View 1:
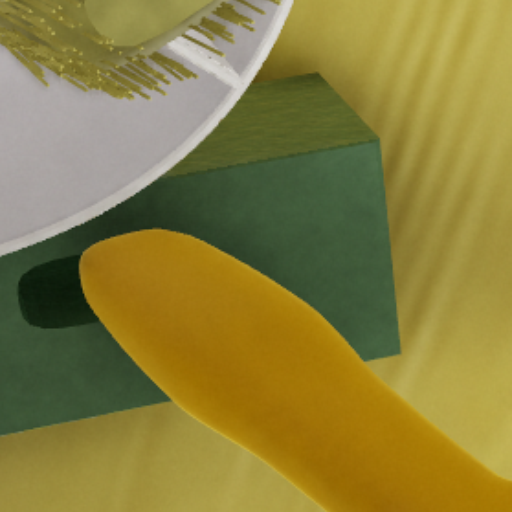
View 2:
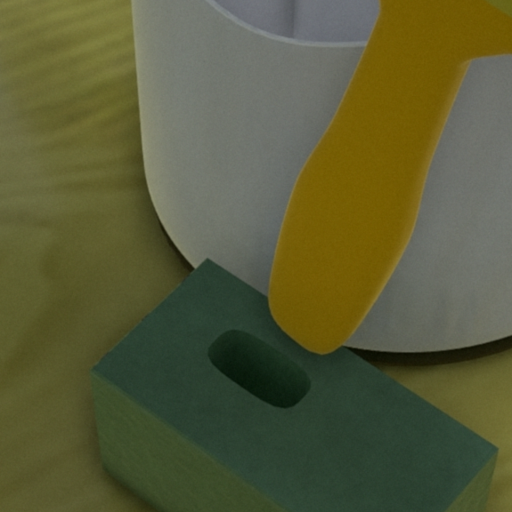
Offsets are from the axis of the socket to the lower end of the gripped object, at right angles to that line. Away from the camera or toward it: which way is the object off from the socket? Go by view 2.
away

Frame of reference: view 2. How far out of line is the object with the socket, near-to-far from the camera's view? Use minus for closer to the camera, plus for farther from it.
+3.7 mm

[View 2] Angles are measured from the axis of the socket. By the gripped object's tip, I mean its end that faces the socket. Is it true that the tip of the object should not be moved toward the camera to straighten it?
No

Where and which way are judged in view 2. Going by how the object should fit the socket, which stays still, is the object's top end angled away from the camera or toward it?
The top end is angled 7 degrees toward the camera.

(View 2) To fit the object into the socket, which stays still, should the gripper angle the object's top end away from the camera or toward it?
Angle the top end 7 degrees away from the camera.

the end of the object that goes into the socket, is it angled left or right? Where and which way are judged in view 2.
left

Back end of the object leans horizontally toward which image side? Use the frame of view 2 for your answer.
Right

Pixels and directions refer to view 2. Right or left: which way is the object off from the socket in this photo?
It's off to the right.
